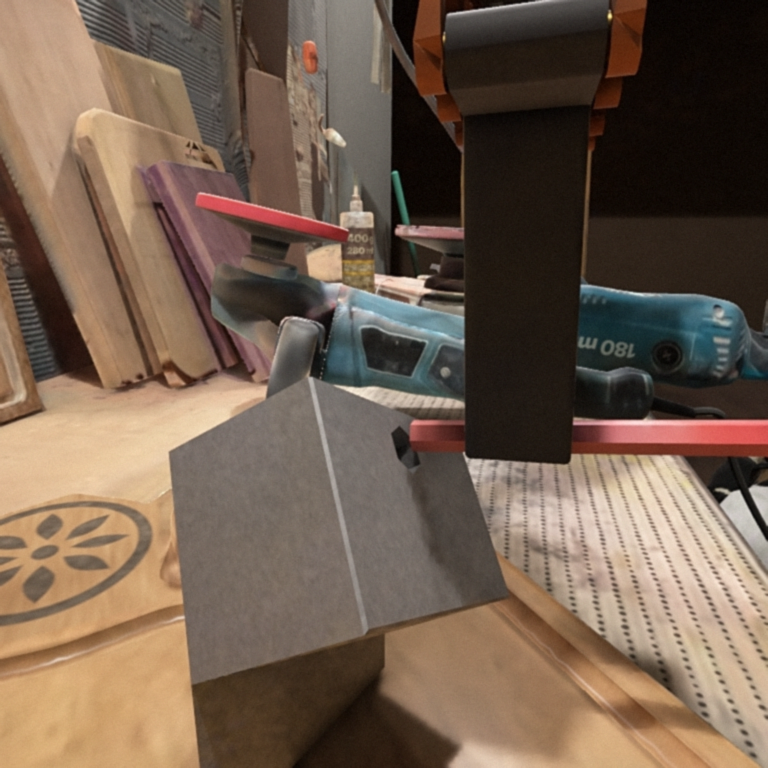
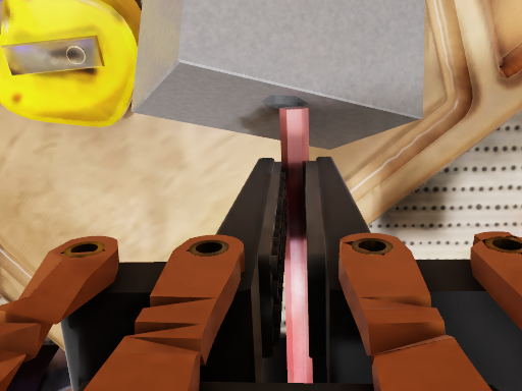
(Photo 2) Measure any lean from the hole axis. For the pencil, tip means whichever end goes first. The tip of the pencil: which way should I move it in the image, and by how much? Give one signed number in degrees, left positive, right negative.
-4.8°
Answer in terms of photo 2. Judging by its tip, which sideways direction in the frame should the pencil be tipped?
Right
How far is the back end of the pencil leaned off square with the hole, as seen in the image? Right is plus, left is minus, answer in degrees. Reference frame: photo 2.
4.8°
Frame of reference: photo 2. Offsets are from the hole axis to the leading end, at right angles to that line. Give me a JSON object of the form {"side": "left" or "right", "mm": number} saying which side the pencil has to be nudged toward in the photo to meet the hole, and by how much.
{"side": "left", "mm": 3}
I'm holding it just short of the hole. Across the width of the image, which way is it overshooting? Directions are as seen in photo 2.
To the right.
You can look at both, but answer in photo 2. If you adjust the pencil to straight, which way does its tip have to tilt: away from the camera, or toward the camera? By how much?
Away from the camera, 24.6 degrees
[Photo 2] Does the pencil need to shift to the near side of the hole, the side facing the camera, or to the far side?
far
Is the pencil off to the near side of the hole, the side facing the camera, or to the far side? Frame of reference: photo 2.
near
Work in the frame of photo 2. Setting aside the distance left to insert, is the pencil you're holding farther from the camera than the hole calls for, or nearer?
Nearer
